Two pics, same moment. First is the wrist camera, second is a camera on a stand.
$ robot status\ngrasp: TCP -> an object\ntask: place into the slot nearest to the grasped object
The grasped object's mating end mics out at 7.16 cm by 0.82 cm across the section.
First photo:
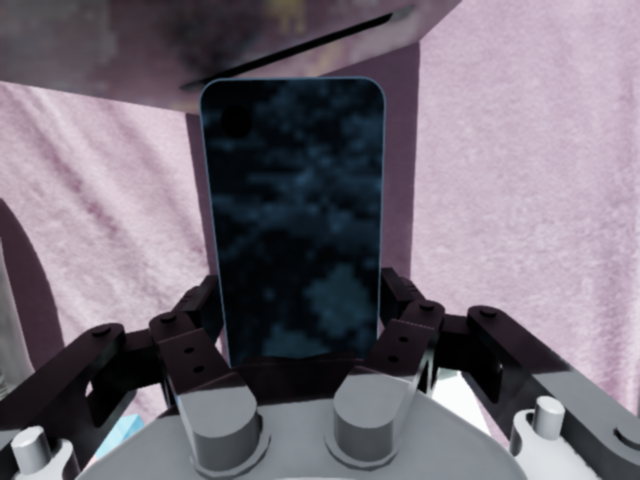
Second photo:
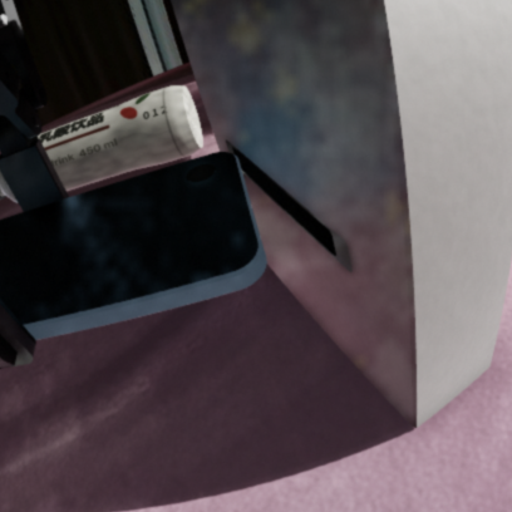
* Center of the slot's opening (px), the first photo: (293, 51)
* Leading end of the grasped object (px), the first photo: (292, 78)
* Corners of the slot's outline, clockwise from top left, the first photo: (197, 81), (394, 11), (388, 21), (206, 85)
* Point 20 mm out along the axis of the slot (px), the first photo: (310, 106)
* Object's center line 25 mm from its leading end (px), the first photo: (295, 146)
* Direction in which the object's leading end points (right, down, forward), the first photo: [-0.03, -0.96, -0.28]
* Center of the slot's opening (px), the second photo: (274, 192)
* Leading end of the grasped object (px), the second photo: (250, 201)
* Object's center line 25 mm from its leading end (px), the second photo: (182, 221)
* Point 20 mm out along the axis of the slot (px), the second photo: (223, 218)
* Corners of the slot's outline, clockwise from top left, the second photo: (231, 145), (331, 231), (337, 258), (238, 166)
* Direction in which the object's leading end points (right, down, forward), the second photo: [0.95, -0.28, 0.13]
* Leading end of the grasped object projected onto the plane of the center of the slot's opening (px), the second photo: (270, 191)
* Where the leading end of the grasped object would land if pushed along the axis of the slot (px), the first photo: (284, 55)

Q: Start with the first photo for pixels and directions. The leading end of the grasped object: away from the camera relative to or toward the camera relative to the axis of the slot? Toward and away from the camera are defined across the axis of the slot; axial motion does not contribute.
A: Away

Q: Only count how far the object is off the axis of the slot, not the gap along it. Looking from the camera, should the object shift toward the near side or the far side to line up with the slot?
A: Near side

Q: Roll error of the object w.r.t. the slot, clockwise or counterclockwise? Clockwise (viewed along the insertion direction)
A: Clockwise

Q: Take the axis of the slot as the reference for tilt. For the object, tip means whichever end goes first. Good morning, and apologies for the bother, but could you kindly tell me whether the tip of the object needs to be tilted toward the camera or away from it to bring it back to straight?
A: Toward

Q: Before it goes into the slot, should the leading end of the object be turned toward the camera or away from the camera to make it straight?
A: toward

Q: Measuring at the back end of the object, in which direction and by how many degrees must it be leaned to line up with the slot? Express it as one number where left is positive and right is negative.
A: -16°

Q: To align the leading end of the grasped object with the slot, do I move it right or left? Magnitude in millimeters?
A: 3.7 mm right

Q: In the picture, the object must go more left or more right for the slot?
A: More right

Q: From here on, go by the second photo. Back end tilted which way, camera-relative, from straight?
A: Away from the camera.

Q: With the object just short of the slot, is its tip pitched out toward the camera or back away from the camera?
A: Out toward the camera
